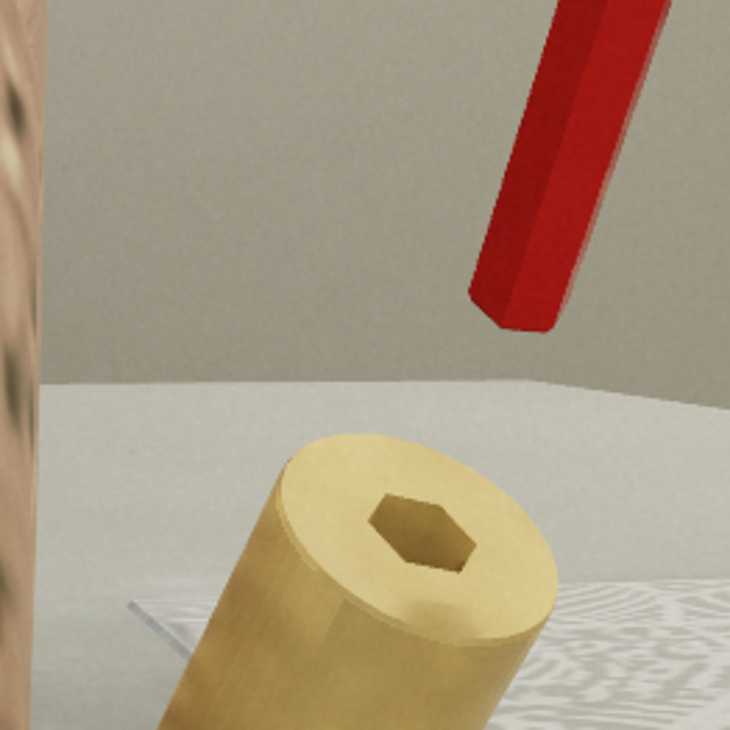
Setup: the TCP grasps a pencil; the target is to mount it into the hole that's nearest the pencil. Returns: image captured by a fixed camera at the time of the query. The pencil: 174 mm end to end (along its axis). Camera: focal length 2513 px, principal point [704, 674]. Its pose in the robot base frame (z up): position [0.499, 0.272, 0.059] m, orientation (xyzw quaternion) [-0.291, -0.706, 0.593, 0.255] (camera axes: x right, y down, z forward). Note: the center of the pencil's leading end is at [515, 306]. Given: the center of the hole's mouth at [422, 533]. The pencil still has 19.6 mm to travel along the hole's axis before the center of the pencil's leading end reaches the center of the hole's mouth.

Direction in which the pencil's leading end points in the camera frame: [-0.31, 0.68, 0.66]
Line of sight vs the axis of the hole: 56°
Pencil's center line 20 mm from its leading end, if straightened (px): [640, 68]
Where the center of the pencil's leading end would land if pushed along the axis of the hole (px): [407, 510]
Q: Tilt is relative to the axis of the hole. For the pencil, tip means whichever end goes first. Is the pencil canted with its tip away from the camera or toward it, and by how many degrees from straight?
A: Tip away from the camera, 7°
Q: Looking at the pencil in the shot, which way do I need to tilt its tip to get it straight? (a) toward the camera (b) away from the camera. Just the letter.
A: a
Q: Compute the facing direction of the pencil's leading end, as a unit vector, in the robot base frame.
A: [-0.18, -0.59, -0.79]
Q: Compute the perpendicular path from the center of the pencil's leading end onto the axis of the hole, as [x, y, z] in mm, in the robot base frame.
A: [0.1, 1.9, -1.5]
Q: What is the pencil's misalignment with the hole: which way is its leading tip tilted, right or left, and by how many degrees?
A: Right, 8 degrees
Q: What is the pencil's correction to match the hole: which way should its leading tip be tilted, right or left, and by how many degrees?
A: Left, 8 degrees
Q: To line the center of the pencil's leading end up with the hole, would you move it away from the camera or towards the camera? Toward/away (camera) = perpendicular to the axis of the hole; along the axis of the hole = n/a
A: Towards
